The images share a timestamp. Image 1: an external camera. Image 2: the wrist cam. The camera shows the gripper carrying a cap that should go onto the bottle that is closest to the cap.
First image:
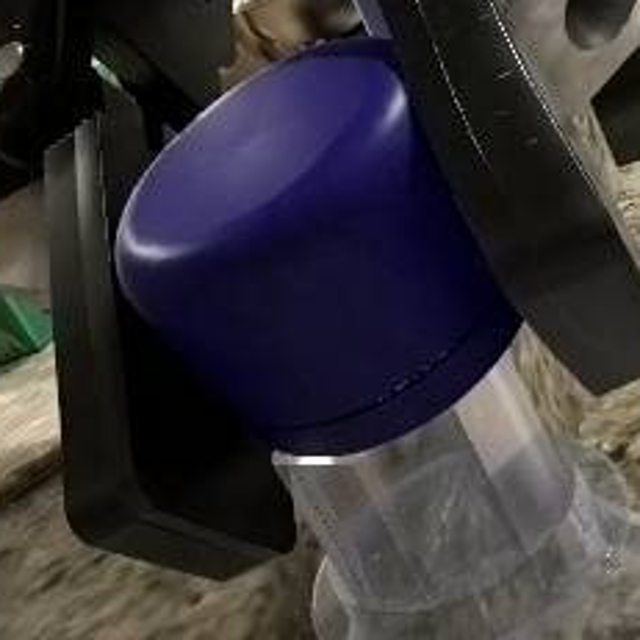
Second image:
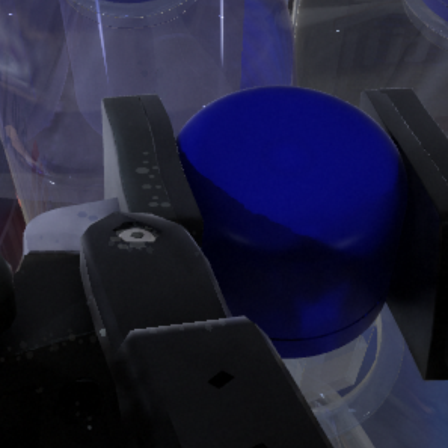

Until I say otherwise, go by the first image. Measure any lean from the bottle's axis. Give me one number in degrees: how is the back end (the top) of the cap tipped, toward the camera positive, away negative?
+15°
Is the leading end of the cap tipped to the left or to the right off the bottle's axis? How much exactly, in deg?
8° right
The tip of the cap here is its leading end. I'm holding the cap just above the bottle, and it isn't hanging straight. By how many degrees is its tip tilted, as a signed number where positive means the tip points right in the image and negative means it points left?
8°
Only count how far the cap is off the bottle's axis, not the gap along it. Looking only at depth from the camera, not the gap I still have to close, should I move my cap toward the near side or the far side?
Toward the far side.
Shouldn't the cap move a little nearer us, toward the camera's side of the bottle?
No
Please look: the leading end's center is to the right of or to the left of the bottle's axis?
Right
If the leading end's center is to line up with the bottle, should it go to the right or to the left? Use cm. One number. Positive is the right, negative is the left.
-0.30
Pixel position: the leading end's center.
[381, 321]
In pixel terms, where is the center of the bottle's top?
[377, 384]
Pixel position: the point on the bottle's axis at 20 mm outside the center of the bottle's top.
[272, 190]
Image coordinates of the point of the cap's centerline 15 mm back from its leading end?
[287, 195]
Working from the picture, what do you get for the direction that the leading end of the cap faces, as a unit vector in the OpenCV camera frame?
[0.53, 0.65, 0.54]
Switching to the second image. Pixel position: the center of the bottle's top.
[298, 282]
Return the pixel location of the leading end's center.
[276, 264]
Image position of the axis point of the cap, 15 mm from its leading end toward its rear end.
[284, 187]
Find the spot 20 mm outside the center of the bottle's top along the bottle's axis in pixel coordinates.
[309, 221]
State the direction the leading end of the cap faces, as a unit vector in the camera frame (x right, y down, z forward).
[0.01, 0.76, 0.65]
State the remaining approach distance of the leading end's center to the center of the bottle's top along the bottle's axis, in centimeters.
0.57 cm
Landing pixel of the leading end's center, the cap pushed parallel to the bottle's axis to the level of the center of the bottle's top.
[274, 280]
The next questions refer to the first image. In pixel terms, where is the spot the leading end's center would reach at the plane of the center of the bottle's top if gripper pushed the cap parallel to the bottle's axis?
[410, 375]
